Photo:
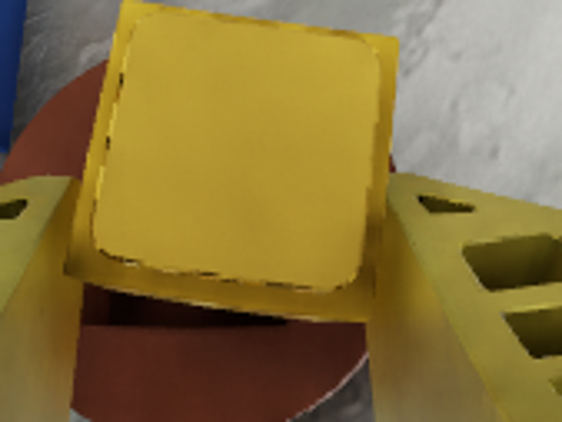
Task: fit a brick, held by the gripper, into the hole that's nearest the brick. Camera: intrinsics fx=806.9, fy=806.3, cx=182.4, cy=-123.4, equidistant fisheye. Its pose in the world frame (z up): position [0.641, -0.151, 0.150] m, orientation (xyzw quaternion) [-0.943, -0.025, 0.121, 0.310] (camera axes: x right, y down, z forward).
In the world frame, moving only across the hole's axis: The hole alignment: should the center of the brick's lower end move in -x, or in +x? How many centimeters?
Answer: -x, 0.90 cm

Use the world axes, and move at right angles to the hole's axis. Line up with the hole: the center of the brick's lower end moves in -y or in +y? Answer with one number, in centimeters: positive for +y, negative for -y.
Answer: -0.25

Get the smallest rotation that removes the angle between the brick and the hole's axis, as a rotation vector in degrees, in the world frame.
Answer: [-5, -11, 0]

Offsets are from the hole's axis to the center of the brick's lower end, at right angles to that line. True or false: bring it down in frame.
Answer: True

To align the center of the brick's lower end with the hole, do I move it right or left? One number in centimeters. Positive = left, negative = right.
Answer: +0.93

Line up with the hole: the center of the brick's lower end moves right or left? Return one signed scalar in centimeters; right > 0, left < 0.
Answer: -0.93

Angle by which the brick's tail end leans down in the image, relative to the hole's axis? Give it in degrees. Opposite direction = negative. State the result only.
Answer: +6

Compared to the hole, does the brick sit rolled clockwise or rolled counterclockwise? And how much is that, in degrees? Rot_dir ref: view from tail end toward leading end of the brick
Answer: Clockwise, 10°

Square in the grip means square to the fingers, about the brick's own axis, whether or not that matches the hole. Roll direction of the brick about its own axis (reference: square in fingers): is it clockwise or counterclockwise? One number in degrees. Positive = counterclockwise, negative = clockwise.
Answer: -9

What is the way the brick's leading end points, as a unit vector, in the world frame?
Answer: [-0.19, 0.08, -0.98]

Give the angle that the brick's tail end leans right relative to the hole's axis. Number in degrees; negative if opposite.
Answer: +10
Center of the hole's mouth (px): [184, 229]
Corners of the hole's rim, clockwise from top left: [93, 138], [283, 129], [288, 325], [81, 325]
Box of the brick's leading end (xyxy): [108, 91, 349, 321]
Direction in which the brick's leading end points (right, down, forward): [0.04, 0.52, 0.85]
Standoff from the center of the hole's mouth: 0.87 cm
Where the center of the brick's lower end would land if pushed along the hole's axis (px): [241, 217]
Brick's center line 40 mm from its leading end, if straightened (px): [172, 117]
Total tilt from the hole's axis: 12°
